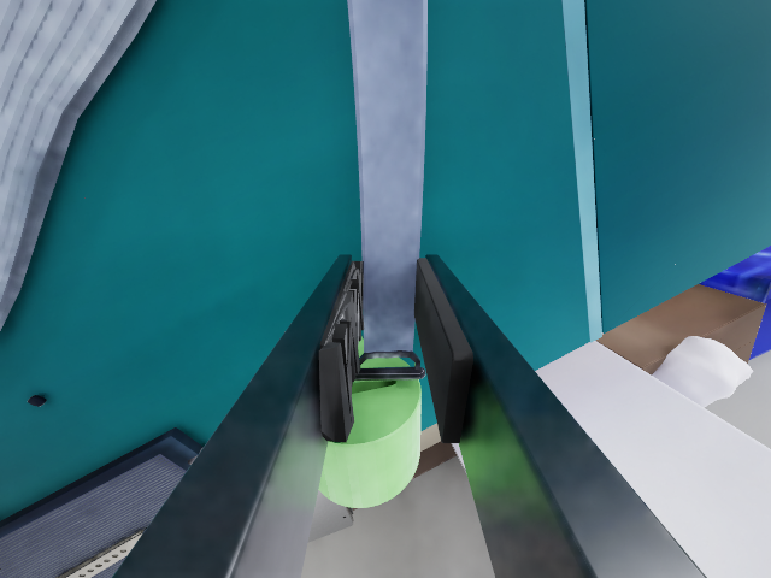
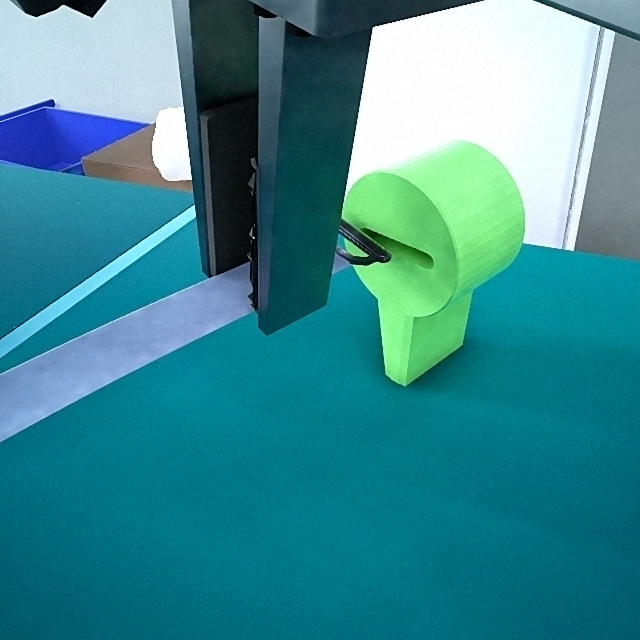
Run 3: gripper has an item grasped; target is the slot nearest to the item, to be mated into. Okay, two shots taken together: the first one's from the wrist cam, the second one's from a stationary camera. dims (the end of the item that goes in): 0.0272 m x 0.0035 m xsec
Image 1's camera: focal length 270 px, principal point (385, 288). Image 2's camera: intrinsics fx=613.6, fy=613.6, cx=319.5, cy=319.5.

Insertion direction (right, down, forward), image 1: [0.04, 0.91, 0.41]

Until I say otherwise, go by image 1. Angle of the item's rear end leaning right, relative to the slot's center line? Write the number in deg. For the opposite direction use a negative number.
0.2
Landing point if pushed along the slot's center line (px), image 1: (387, 385)

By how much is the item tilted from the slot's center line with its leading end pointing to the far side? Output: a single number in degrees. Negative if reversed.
-0.7
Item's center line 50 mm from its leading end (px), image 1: (380, 243)
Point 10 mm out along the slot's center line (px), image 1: (356, 365)
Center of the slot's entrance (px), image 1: (358, 387)
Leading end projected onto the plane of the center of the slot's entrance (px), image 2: (368, 230)
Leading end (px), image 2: (361, 233)
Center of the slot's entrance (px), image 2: (394, 247)

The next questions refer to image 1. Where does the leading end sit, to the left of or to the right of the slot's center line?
Right
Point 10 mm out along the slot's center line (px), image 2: (370, 260)

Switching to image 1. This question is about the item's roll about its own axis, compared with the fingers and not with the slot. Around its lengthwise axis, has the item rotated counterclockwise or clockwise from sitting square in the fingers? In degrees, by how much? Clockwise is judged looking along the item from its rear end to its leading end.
Clockwise, 0.7°
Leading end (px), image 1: (387, 379)
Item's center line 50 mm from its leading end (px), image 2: (222, 304)

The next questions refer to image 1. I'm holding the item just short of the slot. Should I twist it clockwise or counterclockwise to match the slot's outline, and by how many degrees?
Counterclockwise, 13.3 degrees.

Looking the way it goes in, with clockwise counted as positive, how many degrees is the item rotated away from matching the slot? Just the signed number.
+13.3

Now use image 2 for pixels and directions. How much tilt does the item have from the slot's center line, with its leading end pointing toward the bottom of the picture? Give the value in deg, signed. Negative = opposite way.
-0.4

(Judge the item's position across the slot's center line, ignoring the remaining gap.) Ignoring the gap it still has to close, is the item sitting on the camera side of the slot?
No
